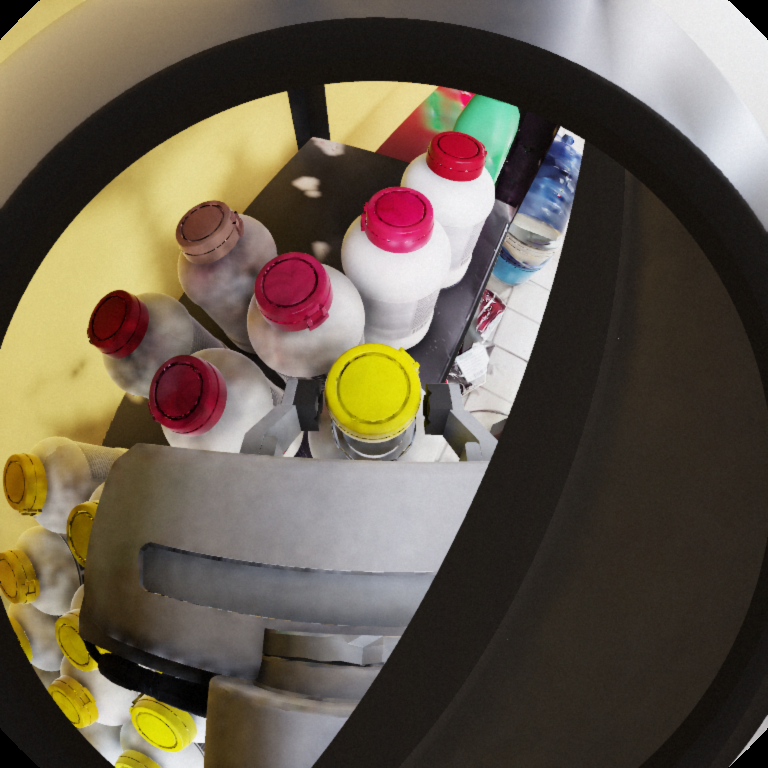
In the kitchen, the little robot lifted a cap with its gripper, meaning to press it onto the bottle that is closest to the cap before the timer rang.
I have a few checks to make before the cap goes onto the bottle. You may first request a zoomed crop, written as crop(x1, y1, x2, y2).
crop(250, 300, 470, 520)
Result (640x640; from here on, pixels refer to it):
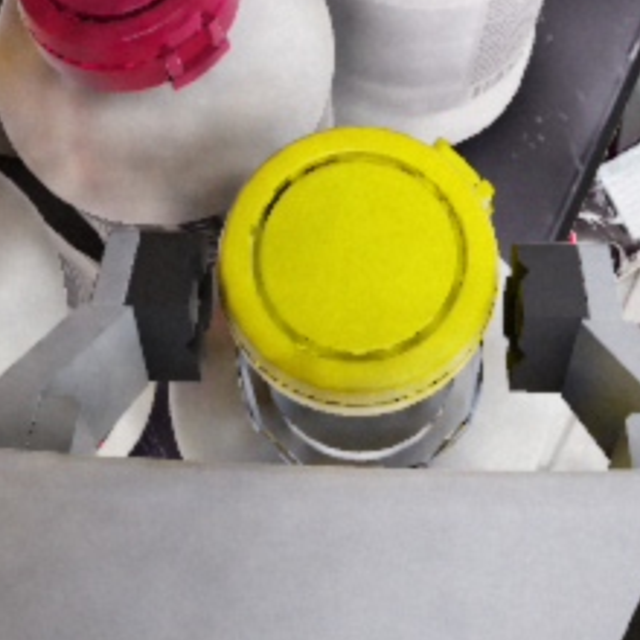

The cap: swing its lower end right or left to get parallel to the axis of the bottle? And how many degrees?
right, 0.5 degrees

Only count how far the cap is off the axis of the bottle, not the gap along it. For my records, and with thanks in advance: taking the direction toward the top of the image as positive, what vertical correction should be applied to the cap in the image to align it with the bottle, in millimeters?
-13.0 mm
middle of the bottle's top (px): x=360, y=356
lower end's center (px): x=362, y=274
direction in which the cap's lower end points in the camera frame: [-0.03, 0.24, 0.97]
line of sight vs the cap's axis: 12.3 degrees

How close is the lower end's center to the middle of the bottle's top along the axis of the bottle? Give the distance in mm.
Hard to tell when looking along the axis: roughly 0 to 7 mm. A side view would help.
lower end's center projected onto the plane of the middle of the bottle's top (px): x=362, y=276
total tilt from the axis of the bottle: 0.6 degrees
